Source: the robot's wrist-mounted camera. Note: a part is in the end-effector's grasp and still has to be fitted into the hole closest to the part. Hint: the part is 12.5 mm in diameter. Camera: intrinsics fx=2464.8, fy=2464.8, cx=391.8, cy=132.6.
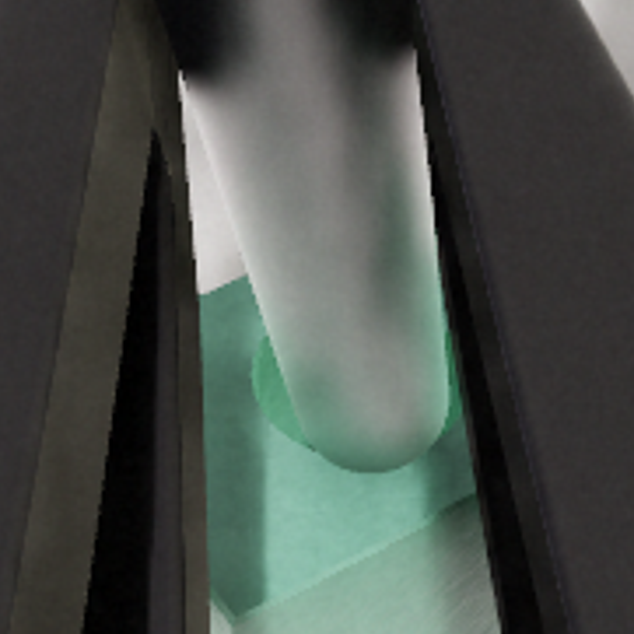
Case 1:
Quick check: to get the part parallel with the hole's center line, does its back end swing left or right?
right
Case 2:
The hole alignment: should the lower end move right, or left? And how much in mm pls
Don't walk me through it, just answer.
left, 1.1 mm
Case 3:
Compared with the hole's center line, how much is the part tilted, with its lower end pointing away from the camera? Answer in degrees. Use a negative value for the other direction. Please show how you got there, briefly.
If it were straight, the part would be seen about 41° from end-on
It's seen about 14° from end-on
Its back end leans 41 - 14 = 27° closer to the camera, so its lower end points farther from the camera
Final answer: 27
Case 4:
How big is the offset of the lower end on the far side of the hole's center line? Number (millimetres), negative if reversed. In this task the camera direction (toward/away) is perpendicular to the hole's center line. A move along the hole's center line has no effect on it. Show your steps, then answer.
Lower end at [372, 399], hole at [360, 375]
Gap along the axis ≈ 3.6 mm
Pushed straight in, it lands at [369, 428]
Its miss has a component of 51.4 px closer to the camera
Scale that way ≈ 9.13 px/mm
Offset = 51.4 / 9.13 = 5.6 mm
Final answer: -5.6
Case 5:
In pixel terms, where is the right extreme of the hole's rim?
[469, 385]
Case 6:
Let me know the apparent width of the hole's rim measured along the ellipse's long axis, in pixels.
217 px
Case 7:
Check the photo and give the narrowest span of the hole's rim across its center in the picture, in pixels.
163 px
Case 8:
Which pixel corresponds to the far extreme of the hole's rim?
[367, 296]
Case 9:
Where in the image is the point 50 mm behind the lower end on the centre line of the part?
[330, 204]
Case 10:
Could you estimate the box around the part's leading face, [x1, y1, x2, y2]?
[296, 325, 448, 475]
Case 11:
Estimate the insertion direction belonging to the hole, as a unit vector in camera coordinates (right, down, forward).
[-0.06, 0.73, 0.68]
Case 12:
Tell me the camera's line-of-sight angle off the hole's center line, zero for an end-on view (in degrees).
41 degrees
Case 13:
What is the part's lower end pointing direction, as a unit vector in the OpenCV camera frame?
[0.04, 0.35, 0.94]
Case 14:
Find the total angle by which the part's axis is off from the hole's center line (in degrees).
27 degrees
